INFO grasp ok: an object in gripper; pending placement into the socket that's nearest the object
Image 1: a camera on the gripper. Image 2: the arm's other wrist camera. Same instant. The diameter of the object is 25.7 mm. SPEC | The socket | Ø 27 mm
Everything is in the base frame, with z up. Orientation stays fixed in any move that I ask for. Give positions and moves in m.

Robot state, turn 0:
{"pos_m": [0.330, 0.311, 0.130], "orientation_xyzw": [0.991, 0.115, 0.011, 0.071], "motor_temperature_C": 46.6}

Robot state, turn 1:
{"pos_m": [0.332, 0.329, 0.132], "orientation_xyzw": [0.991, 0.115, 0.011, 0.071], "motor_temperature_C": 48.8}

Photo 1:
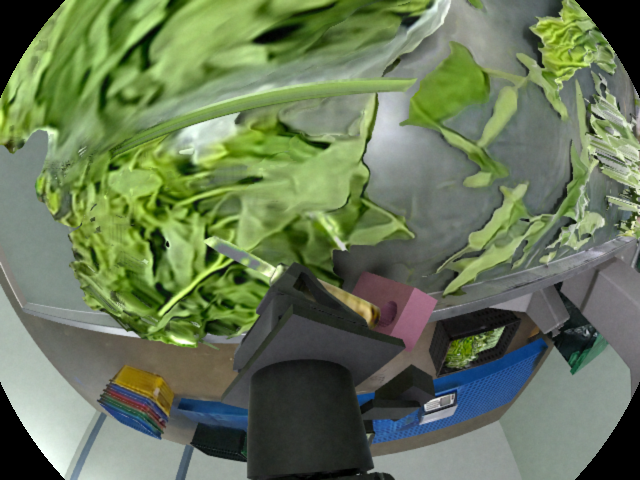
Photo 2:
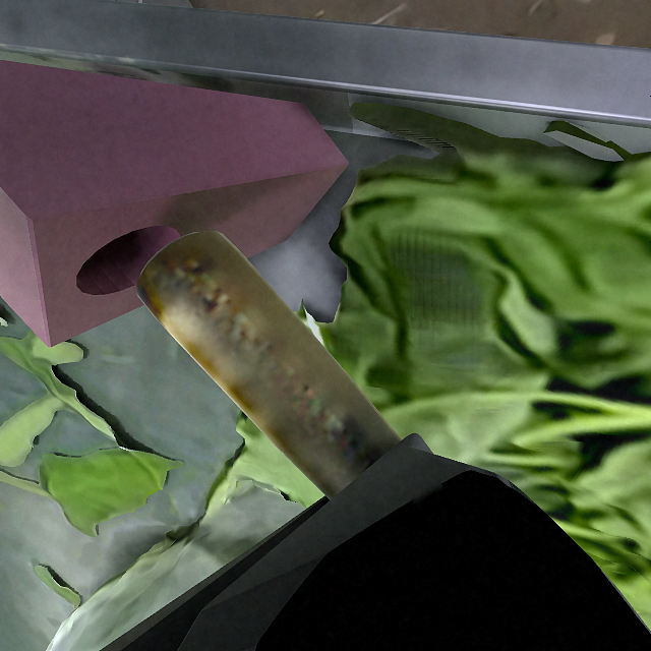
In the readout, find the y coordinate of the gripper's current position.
0.329

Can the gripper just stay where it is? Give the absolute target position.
[0.332, 0.329, 0.132]
